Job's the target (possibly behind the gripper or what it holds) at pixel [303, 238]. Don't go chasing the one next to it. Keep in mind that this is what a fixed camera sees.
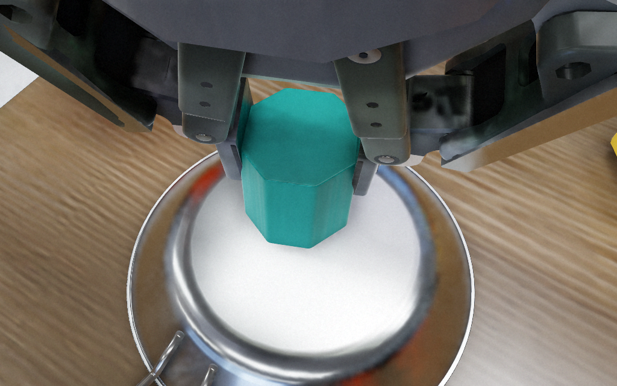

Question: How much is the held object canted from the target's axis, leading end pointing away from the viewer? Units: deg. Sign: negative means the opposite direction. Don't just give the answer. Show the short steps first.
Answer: If it were straight, the held object would be seen about 31° from end-on
It's seen about 31° from end-on
Its top leans 31 - 31 = 0°
So: 0

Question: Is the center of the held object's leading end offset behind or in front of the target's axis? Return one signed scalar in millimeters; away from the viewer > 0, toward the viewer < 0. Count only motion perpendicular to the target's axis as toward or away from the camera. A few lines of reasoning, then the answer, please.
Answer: Leading end at (298, 201), target at (303, 238)
Gap along the axis ≈ 3.0 mm
Pushed straight on, it lands at (298, 206)
Its miss has a component of 31.9 px away from the viewer
Scale that way ≈ 2.38 px/mm
Offset = 31.9 / 2.38 = 13.4 mm
So: 13.4

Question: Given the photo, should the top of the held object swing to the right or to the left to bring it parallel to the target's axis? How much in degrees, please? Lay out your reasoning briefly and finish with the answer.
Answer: Leading end at (298, 201)
30 mm back along its center line: (301, 153)
If it were straight, that would be at (299, 154)
The difference has a component of 1.3 px to the right
At about 3.09 px/mm, that's 1.3 / 3.09 = 0.4 mm
Its top leans asin(0.4 / 30) = 1° that way, so its leading end points to the left
So: Left, 1 degree
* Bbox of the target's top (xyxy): [177, 138, 429, 365]
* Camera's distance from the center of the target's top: 20.1 cm
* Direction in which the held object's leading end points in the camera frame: [-0.04, 0.53, 0.85]
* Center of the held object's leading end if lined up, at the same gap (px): (304, 234)
